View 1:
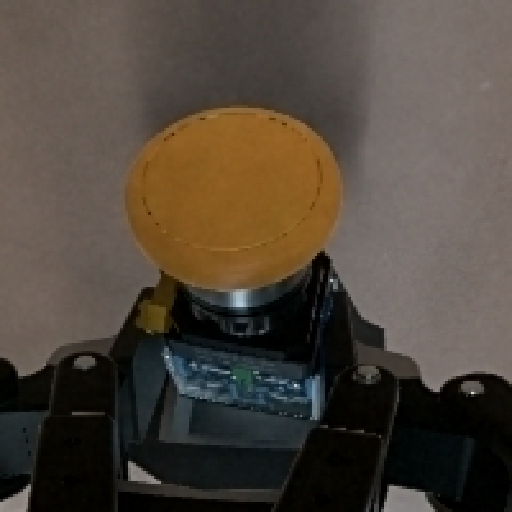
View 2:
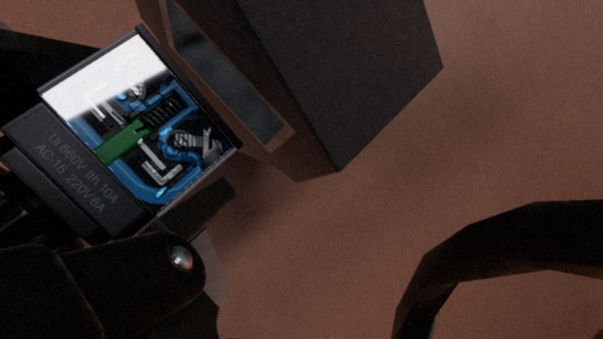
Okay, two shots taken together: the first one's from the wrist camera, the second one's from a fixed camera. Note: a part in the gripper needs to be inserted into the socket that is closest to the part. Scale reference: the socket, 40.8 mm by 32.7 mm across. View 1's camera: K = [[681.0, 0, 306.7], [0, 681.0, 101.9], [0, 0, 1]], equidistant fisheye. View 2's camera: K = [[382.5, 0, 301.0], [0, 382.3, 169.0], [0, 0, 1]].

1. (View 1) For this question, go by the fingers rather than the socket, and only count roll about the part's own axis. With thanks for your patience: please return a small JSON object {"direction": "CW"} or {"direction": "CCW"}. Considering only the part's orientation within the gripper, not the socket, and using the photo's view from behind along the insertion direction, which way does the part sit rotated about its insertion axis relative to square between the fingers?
{"direction": "CW"}

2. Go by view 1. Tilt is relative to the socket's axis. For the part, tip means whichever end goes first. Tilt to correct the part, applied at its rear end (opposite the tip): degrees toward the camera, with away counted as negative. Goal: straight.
-8°

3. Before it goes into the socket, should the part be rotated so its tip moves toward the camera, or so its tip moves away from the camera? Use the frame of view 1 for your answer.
It should be rotated so its tip moves toward the camera.

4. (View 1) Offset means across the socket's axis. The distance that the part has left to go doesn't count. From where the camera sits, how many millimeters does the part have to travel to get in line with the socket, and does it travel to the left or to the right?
3.0 mm, to the left

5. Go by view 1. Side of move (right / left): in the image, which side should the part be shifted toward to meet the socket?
Left

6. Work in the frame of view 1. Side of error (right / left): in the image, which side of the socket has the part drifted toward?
Right

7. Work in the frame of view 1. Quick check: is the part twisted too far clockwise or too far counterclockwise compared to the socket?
clockwise

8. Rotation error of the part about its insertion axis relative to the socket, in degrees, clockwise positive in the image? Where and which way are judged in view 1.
+9
